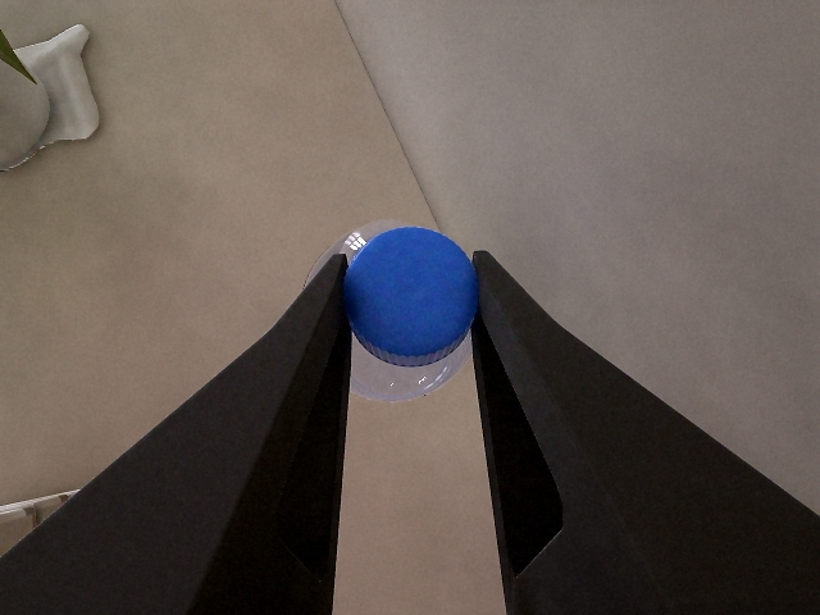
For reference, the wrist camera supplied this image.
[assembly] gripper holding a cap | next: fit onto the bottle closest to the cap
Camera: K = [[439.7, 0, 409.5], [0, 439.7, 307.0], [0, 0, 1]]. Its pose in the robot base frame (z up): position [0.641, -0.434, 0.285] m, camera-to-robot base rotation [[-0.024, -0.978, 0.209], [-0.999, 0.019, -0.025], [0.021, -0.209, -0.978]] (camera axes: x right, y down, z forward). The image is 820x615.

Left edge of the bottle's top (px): (336, 266)
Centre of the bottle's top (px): (387, 266)
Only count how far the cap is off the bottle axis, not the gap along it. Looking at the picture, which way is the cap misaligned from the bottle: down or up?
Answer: Down
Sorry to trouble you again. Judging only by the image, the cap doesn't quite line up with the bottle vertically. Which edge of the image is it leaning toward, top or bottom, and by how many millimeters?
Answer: Bottom, 11.1 mm
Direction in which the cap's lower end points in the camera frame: [-0.01, 0.27, 0.96]
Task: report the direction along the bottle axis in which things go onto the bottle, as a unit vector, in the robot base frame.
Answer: [0.00, 0.00, -1.00]
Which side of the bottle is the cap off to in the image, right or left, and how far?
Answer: Right, 5.6 mm
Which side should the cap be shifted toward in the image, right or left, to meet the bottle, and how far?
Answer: Left, 5.6 mm
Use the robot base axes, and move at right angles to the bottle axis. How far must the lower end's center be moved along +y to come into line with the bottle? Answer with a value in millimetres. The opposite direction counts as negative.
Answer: +5.4
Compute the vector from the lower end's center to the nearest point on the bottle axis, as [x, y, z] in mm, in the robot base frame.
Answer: [11.3, 5.4, 0.0]
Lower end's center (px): (410, 304)
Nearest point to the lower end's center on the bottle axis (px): (387, 258)
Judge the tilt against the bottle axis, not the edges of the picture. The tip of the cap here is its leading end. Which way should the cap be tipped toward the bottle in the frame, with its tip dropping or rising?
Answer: rising
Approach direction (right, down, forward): [-0.02, 0.21, 0.98]
